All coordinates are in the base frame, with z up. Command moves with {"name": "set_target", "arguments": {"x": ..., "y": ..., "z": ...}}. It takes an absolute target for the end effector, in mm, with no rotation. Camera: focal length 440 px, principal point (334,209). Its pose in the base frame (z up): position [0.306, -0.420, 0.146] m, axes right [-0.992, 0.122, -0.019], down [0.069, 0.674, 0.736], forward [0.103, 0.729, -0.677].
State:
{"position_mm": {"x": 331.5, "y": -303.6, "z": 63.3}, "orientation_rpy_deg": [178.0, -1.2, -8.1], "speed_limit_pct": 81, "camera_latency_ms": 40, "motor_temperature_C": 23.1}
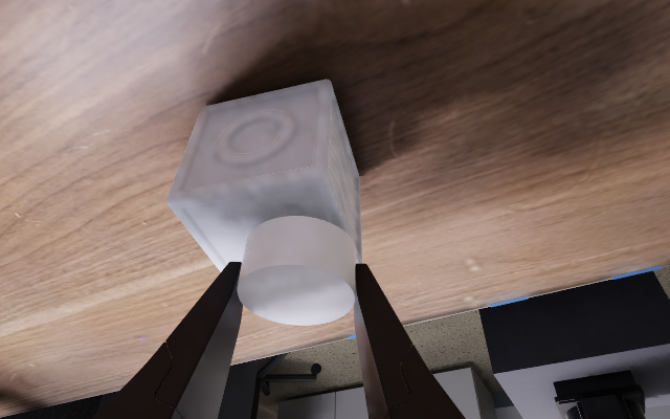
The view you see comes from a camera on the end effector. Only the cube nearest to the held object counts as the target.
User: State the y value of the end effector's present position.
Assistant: -303.6

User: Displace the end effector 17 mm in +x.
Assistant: {"name": "set_target", "arguments": {"x": 348.5, "y": -303.6, "z": 63.3}}

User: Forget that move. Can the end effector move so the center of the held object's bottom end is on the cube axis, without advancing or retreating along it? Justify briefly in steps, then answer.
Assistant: Now at {"x": 331.5, "y": -303.6, "z": 63.3}
Move by {"x": 10.6, "y": -0.1, "z": 0.0}
x: 331.5 + 10.6 = 342.1
y: -303.6 - 0.1 = -303.7
z: 63.3 + 0.0 = 63.3
Answer: {"name": "set_target", "arguments": {"x": 342.1, "y": -303.7, "z": 63.3}}
